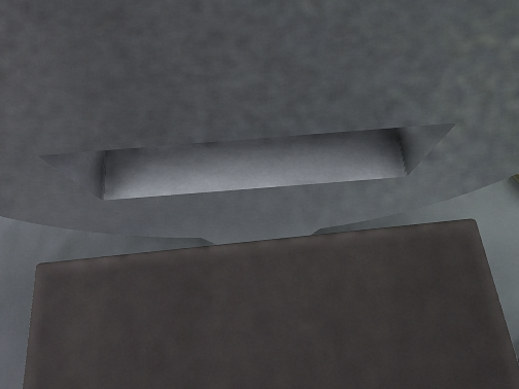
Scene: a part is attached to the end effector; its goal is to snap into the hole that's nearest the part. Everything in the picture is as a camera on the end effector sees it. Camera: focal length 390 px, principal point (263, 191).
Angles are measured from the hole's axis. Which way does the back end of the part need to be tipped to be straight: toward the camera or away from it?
The back end needs to be tipped away from the camera.
